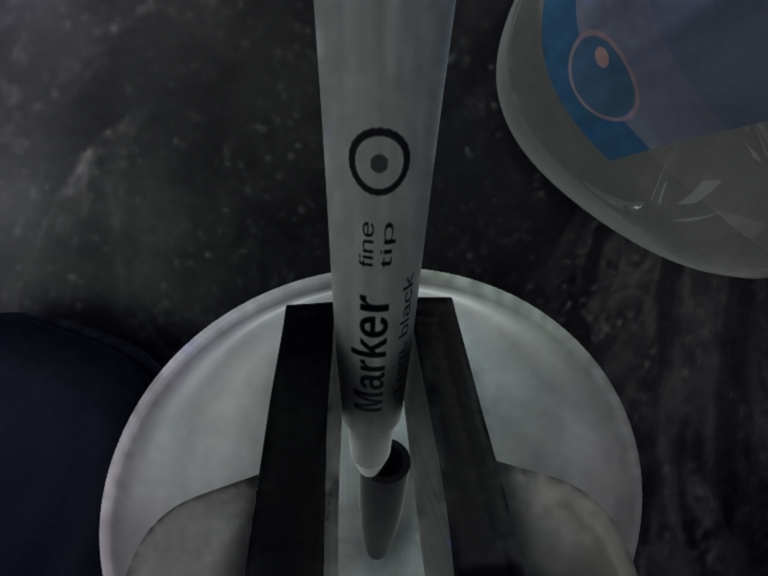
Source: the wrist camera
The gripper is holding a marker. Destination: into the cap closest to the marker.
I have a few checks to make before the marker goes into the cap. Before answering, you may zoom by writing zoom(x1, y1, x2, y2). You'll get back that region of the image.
zoom(250, 346, 480, 576)
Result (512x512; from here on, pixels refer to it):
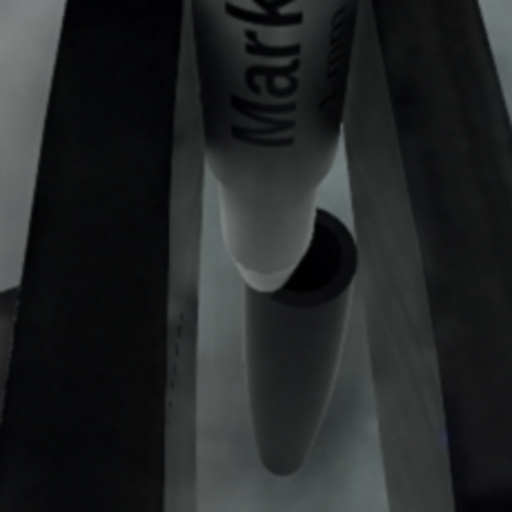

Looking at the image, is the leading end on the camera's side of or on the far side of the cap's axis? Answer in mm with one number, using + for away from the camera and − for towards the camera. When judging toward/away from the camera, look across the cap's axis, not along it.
-7

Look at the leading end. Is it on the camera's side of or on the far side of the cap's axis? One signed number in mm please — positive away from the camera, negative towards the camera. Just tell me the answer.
-7

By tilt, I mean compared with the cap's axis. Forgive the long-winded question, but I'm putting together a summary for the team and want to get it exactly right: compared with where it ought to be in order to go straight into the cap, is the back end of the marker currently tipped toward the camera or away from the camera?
Toward

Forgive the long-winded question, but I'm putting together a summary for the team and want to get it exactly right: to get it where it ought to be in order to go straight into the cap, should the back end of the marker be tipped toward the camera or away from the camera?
Away

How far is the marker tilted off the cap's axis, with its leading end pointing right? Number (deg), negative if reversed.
0

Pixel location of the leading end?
[265, 292]

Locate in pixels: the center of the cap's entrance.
[301, 253]

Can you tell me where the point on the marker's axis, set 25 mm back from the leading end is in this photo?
[268, 190]

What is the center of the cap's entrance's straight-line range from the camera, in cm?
12.1 cm

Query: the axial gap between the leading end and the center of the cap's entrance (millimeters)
4

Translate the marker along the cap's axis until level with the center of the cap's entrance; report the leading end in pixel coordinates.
[264, 312]

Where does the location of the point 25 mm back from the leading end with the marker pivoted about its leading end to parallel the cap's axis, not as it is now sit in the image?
[274, 138]
